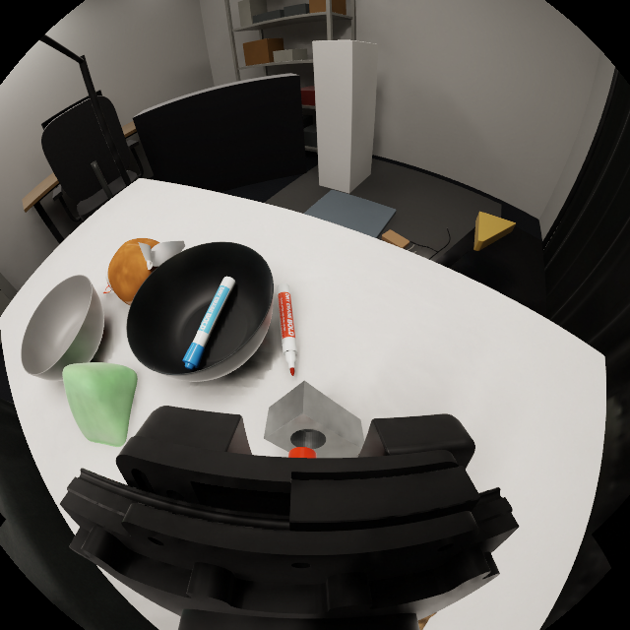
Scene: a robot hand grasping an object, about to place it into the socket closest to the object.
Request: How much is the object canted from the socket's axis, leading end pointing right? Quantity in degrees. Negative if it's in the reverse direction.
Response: 0
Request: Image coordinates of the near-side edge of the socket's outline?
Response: (308, 429)
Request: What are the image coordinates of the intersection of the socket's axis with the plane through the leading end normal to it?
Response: (307, 466)
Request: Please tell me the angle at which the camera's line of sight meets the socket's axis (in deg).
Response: 54
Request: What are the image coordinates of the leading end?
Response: (302, 454)
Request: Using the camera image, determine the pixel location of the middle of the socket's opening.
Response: (308, 439)
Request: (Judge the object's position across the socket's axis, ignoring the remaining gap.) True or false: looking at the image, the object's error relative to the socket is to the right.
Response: False
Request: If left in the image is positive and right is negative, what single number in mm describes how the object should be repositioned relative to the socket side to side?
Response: -3.4 mm
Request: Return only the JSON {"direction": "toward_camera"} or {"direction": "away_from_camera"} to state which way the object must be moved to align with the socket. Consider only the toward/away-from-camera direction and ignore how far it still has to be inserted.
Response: {"direction": "away_from_camera"}
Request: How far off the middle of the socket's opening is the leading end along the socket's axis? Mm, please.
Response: 21.9 mm
